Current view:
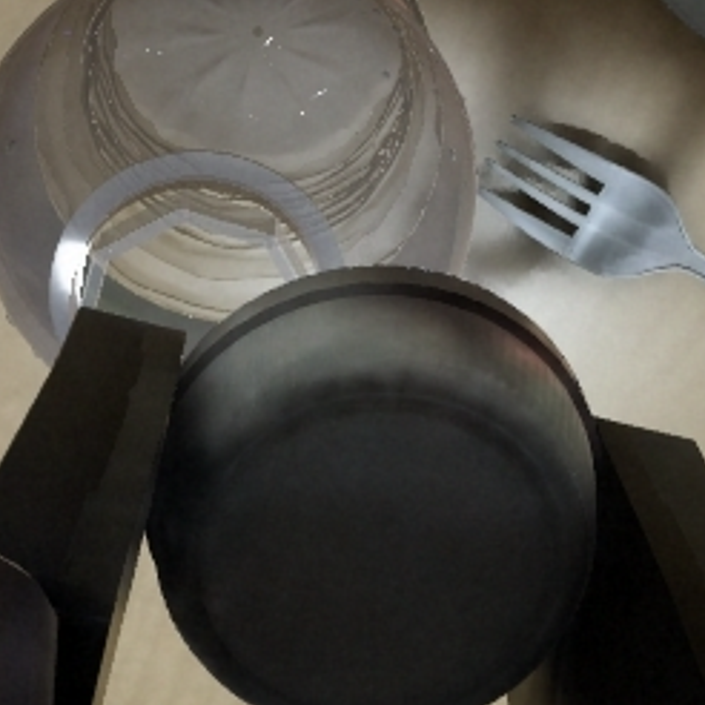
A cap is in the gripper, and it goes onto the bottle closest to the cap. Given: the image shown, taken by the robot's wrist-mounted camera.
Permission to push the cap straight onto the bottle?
Not yet. Move the cap 14 mm left and 8 mm to the far side. Then slide it straight on.

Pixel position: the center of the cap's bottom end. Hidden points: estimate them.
[369, 477]

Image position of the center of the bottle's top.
[194, 329]

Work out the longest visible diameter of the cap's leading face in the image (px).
449 px

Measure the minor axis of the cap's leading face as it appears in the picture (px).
397 px

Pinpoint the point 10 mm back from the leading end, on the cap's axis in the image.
[375, 555]

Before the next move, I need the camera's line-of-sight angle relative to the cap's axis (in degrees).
28°

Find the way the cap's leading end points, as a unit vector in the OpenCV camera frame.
[0.00, -0.40, 0.91]

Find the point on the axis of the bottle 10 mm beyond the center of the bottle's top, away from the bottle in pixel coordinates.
[187, 367]

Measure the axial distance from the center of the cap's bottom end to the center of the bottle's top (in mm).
46 mm

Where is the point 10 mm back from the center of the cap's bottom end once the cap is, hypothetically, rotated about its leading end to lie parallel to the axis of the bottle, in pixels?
[378, 552]

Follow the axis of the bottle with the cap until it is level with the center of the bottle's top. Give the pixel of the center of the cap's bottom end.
[346, 263]

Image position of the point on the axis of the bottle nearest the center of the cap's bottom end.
[149, 568]

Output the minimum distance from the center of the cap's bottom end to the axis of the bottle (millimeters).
16 mm
